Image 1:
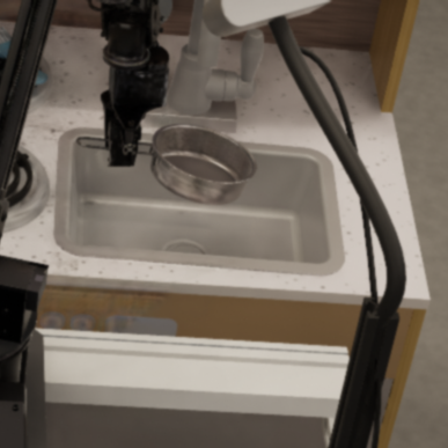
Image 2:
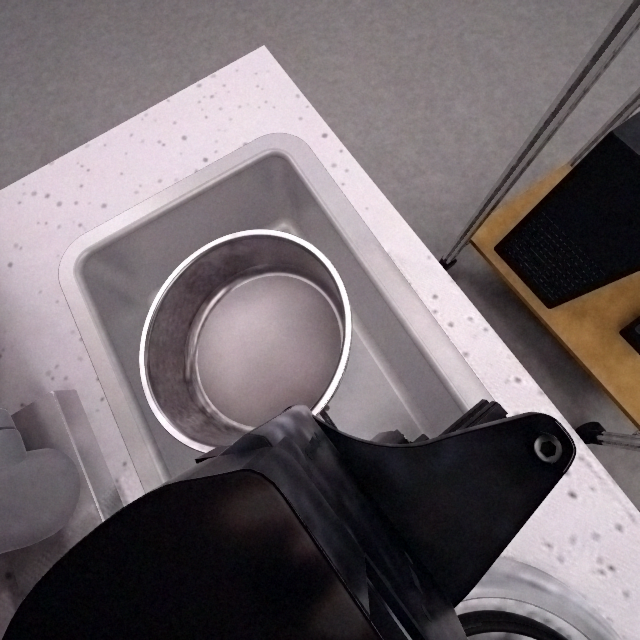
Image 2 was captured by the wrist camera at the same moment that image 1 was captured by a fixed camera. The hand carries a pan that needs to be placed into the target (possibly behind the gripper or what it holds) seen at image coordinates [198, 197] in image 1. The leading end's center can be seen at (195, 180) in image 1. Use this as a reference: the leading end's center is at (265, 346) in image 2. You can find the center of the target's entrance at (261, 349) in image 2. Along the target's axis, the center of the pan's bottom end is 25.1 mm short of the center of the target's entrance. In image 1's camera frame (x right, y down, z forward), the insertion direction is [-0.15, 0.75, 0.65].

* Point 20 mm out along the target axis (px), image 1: (201, 180)
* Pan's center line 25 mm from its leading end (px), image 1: (203, 156)
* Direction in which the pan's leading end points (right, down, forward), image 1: [-0.29, 0.81, 0.51]
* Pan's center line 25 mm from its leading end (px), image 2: (242, 333)
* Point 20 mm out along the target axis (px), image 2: (251, 344)
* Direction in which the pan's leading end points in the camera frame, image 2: [0.26, 0.29, 0.92]
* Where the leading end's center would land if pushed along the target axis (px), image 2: (275, 353)
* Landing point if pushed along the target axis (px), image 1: (192, 201)
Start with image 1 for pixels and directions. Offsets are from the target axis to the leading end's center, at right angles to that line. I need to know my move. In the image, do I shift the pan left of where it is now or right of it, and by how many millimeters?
Right of it, 5 mm
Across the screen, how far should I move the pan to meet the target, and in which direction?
5 mm to the right
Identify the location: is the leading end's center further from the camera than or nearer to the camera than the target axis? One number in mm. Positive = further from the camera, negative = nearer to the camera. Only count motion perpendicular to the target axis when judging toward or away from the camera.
-7
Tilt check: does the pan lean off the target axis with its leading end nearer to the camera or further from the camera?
Nearer
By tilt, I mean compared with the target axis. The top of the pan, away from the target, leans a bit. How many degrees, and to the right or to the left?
8.0° to the right
